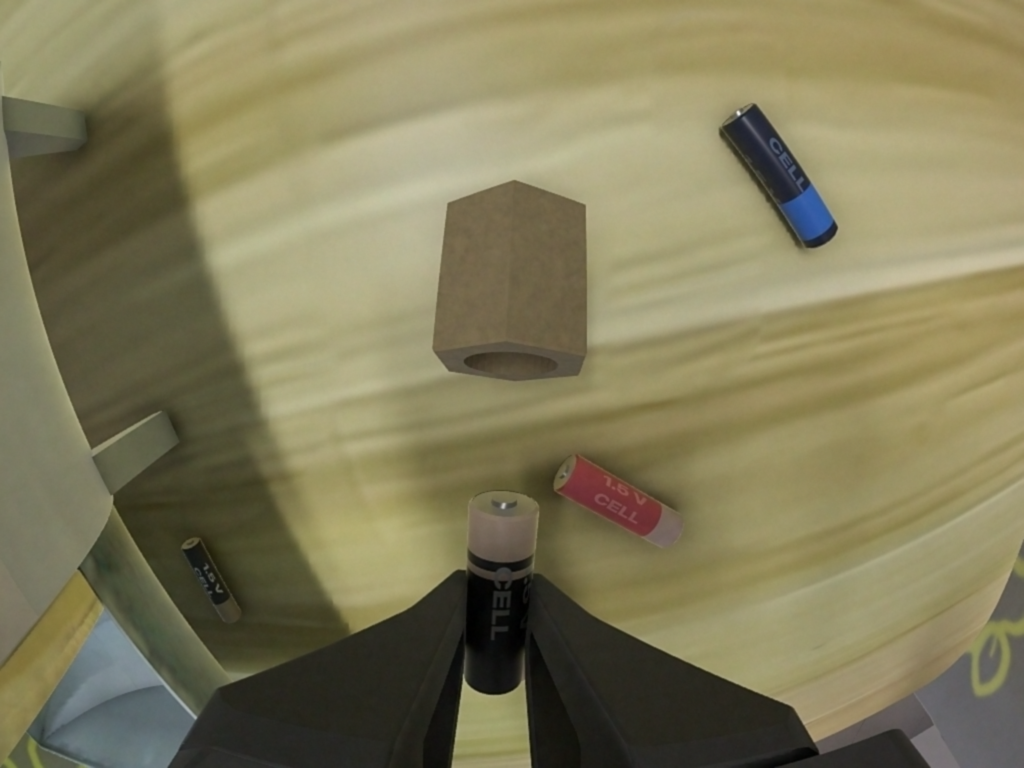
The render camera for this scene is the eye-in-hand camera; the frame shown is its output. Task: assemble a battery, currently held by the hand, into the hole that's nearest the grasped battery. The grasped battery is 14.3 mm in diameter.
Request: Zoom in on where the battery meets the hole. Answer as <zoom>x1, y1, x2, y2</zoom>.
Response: <zoom>320, 208, 880, 768</zoom>
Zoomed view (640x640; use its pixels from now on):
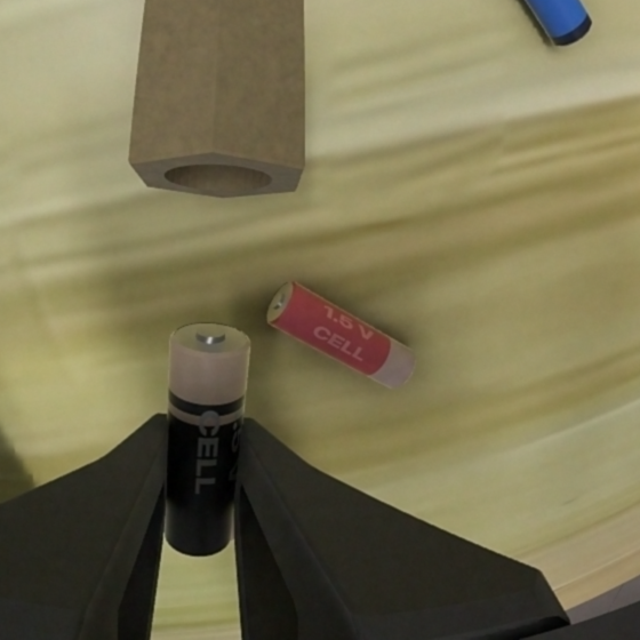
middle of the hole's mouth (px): (218, 178)
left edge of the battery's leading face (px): (171, 328)
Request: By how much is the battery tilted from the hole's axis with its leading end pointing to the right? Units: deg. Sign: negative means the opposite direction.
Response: 1
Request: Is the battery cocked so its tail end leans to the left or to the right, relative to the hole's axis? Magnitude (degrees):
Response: 1 degree left
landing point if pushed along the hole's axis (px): (217, 179)
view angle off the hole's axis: 76 degrees
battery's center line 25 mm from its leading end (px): (203, 446)
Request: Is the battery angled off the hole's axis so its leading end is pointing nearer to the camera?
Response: yes
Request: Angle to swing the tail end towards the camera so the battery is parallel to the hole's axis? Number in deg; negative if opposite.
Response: 22
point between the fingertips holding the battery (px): (202, 441)
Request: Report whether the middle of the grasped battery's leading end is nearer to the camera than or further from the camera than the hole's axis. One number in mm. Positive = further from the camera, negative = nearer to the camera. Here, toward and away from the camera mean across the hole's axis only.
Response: 0.2
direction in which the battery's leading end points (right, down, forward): [0.06, -0.98, -0.19]
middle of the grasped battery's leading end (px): (210, 331)
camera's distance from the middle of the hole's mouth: 10.2 cm
